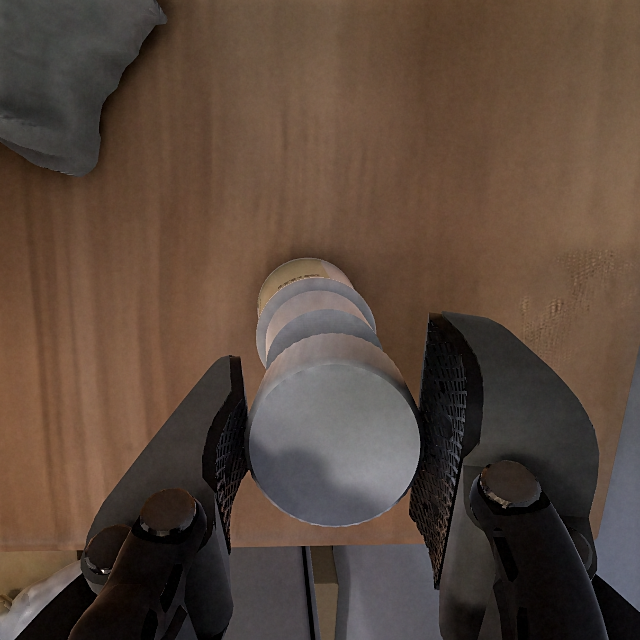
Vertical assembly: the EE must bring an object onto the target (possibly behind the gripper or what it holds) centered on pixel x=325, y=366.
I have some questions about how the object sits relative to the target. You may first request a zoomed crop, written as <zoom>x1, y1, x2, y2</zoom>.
<zoom>200, 210, 500, 510</zoom>
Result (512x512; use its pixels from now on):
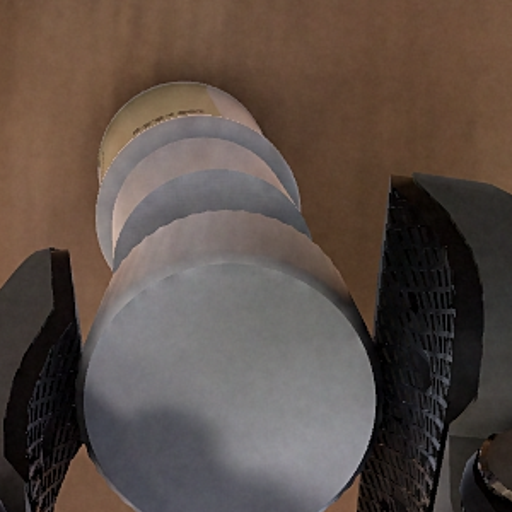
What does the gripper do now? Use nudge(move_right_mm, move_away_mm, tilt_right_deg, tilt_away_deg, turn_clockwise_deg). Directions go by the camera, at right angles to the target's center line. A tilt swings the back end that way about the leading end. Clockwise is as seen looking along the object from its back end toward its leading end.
nudge(1.2, -3.8, 5, 7, 0)
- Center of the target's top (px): (214, 267)
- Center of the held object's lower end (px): (226, 336)
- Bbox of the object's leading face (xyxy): [98, 210, 355, 455]
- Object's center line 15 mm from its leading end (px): (228, 375)
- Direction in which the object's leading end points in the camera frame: [0.01, -0.18, 0.98]
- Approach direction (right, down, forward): [-0.10, -0.27, 0.96]
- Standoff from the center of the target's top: 17 mm
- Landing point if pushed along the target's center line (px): (213, 291)
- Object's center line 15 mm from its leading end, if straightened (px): (241, 385)
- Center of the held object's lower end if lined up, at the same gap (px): (227, 309)
